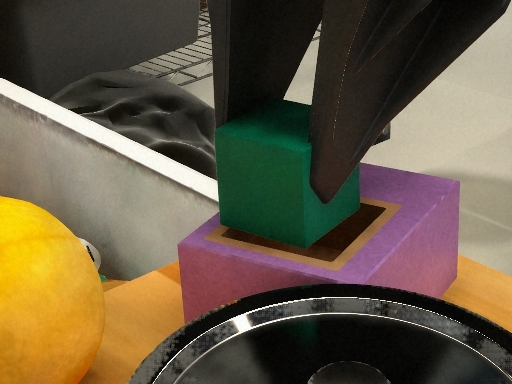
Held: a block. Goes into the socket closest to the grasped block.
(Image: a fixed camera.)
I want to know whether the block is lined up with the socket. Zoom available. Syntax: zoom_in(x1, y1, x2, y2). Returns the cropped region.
zoom_in(140, 0, 450, 310)
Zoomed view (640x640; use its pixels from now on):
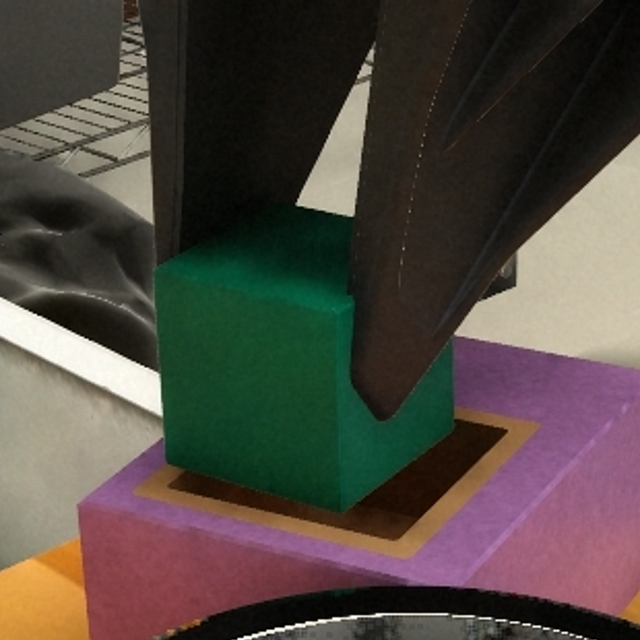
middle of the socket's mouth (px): (340, 458)
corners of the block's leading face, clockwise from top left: (163, 465), (284, 387), (456, 431), (341, 517)
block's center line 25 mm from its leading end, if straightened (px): (303, 280)
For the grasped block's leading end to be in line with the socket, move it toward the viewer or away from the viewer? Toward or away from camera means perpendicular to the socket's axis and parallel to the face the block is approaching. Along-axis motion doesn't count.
toward
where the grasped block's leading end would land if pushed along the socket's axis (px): (311, 451)
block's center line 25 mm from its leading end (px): (304, 280)
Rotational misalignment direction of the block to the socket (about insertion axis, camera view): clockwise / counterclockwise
clockwise
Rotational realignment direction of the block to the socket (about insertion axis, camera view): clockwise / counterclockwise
counterclockwise
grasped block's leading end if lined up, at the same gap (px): (340, 454)
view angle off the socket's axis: 63°
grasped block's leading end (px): (311, 448)
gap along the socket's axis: 0.5 mm
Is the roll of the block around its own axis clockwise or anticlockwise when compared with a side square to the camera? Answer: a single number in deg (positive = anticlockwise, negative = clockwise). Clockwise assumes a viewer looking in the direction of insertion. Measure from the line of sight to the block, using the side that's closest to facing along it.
-35
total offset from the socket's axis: 4.5 mm
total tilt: 1°
